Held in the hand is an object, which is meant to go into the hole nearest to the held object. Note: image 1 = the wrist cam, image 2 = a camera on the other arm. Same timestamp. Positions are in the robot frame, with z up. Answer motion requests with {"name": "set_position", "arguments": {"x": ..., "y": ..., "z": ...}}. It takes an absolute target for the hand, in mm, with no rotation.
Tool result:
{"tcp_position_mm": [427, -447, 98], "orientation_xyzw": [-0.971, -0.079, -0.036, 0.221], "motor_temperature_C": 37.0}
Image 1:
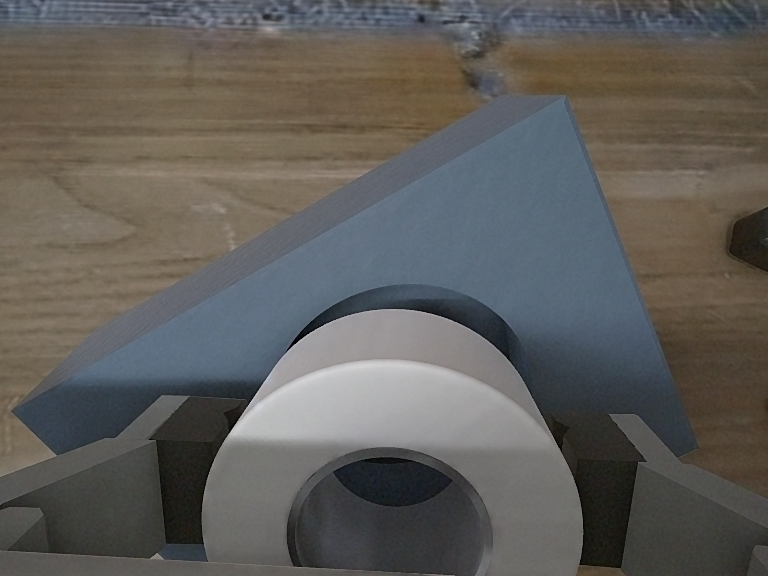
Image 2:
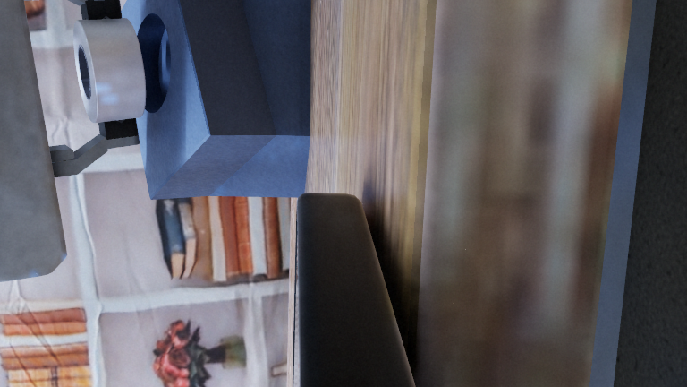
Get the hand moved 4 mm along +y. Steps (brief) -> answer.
Now at [427, -447, 98]
Move by [0, 4, 0]
x: 427 + 0 = 427
y: -447 + 4 = -443
z: 98 + 0 = 98
Answer: {"name": "set_position", "arguments": {"x": 427, "y": -443, "z": 98}}
